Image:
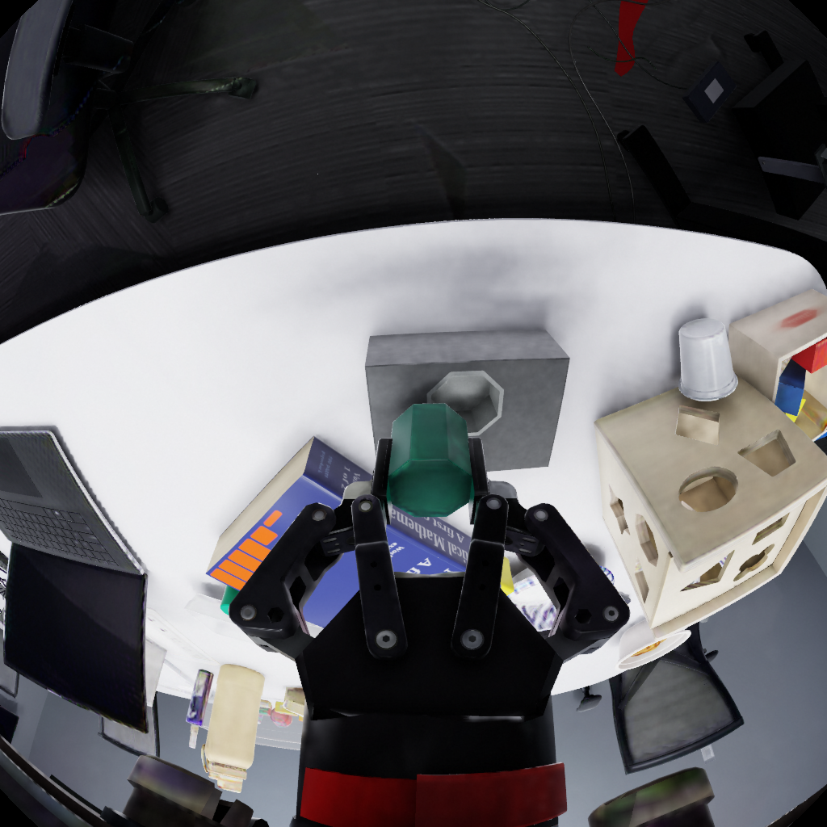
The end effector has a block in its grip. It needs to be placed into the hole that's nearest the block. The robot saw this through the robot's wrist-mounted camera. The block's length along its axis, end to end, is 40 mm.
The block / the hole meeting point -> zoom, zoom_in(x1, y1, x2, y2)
zoom_in(290, 290, 540, 540)
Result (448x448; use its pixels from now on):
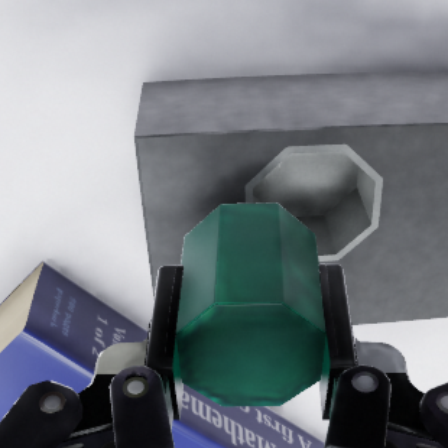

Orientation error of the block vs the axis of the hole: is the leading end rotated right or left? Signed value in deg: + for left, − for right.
-4

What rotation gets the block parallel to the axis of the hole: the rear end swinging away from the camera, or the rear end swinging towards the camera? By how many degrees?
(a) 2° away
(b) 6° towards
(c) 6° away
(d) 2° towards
d

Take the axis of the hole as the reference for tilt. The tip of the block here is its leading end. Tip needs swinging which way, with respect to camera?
Away from the camera.
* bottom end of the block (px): (250, 255)
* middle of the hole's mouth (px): (314, 206)
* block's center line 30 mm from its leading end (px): (251, 330)
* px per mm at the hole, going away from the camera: 2.6
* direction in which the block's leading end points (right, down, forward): [0.02, -0.59, 0.80]
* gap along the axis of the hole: 23 mm
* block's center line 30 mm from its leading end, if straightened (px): (258, 326)
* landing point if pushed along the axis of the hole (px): (244, 212)
